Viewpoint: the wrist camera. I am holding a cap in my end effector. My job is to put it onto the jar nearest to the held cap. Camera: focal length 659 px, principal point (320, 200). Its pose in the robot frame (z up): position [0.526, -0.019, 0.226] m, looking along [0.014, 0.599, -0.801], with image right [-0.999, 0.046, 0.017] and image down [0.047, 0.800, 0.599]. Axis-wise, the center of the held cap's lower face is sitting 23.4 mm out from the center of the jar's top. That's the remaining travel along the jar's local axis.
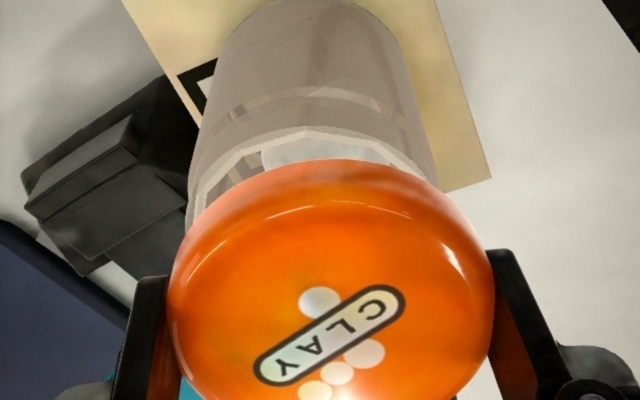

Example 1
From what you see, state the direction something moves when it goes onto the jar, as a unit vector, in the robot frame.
[0.00, 0.00, -1.00]
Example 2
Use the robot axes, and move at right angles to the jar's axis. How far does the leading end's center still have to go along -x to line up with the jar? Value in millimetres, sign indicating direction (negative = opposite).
-3.4
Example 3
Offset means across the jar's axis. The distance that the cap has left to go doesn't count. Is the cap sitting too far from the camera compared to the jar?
No
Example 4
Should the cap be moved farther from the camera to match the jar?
Yes
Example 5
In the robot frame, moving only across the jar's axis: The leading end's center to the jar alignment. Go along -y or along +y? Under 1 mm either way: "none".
+y
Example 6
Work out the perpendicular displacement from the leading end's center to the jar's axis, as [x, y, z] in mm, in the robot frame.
[3.4, 2.4, 0.0]
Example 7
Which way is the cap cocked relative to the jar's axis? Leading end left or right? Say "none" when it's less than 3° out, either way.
none
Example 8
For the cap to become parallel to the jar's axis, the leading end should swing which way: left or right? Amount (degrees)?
Right, 1°
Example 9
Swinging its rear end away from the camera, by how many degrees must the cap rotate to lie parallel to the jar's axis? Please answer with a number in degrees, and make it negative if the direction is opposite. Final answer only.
5
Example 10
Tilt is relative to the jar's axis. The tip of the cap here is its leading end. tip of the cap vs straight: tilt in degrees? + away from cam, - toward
+5°
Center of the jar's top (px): (315, 238)
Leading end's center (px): (330, 294)
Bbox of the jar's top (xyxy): [192, 133, 437, 322]
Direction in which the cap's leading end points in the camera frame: [-0.04, -0.53, 0.85]
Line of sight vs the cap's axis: 40°
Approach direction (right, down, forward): [-0.02, -0.60, 0.80]
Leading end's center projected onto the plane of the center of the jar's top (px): (327, 230)
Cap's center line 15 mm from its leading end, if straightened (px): (332, 344)
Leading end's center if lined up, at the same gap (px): (316, 302)
